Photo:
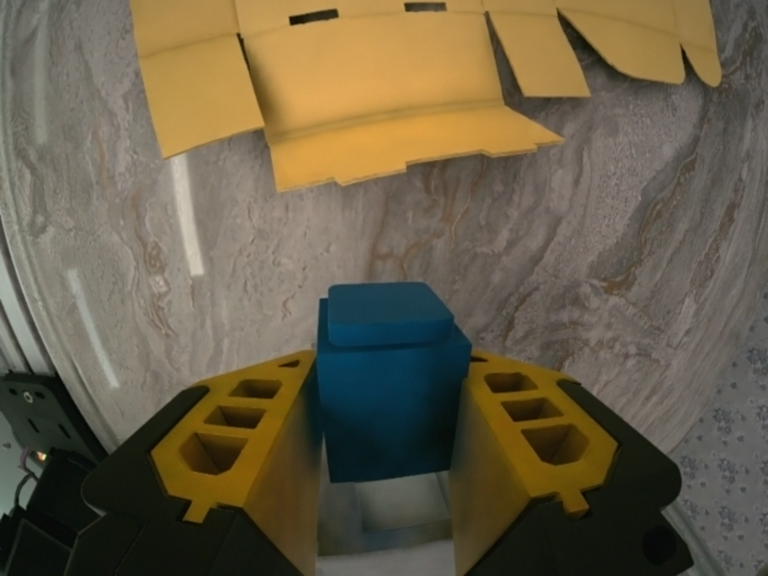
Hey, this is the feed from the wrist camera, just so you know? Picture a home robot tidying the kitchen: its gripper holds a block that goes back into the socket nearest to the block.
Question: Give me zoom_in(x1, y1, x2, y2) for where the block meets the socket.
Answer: zoom_in(140, 140, 560, 560)
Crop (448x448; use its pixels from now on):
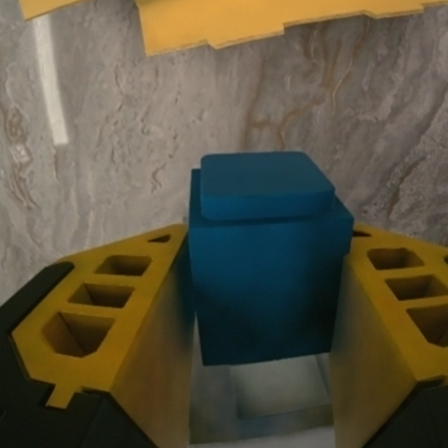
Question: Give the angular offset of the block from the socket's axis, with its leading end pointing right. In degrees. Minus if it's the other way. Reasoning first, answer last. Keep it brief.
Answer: Leading end at x=259, y=318
30 mm back along its center line: x=261, y=222
If it were straight, that would be at x=260, y=233
The difference has a component of 0.8 px left
At about 4.44 px/mm, that's 0.8 / 4.44 = 0.2 mm
Its back end leans asin(0.2 / 30) = 0° that way
Answer: 0
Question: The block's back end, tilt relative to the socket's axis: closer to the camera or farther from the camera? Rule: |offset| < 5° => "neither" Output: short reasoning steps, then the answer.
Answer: If it were straight, the block would be seen about 38° from end-on
It's seen about 47° from end-on
Its back end leans 47 - 38 = 9° farther from the camera, so its leading end points closer to the camera
Answer: Farther
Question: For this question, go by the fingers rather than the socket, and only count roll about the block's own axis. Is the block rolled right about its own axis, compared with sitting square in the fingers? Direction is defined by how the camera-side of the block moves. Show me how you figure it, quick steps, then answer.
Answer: Across its leading end, its midline runs from x=200, y=322 to x=316, y=312
Square in the fingers, that would run from x=201, y=317 to x=317, y=317
So it's rolled about 8° right
Answer: Yes
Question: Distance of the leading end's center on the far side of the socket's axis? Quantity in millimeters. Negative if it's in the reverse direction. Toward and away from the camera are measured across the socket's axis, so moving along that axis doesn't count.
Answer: 0.3
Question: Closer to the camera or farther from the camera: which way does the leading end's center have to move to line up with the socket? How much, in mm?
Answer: Closer, 0.3 mm
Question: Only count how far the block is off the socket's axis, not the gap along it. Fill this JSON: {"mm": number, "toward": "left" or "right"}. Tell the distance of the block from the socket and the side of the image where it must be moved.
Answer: {"mm": 8.0, "toward": "right"}
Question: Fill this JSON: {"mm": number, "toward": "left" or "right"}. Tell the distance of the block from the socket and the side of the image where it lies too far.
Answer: {"mm": 8.0, "toward": "left"}
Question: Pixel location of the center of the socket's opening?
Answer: x=284, y=363
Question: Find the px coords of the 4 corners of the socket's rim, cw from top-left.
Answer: x=224, y=328, x=322, y=315, x=353, y=398, x=237, y=419
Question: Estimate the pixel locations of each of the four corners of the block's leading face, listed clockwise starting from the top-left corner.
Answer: x=199, y=286, x=302, y=279, x=333, y=352, x=202, y=367
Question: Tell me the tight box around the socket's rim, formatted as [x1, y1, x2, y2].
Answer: [224, 315, 353, 419]
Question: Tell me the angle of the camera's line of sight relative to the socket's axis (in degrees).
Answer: 32°
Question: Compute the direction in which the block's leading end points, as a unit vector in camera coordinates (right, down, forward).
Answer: [-0.01, 0.95, 0.32]
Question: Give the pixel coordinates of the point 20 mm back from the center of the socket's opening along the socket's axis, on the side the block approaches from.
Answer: x=288, y=326
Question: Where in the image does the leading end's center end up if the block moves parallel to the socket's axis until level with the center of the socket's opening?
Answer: x=259, y=361
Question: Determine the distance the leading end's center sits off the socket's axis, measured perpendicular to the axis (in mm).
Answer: 8.0 mm
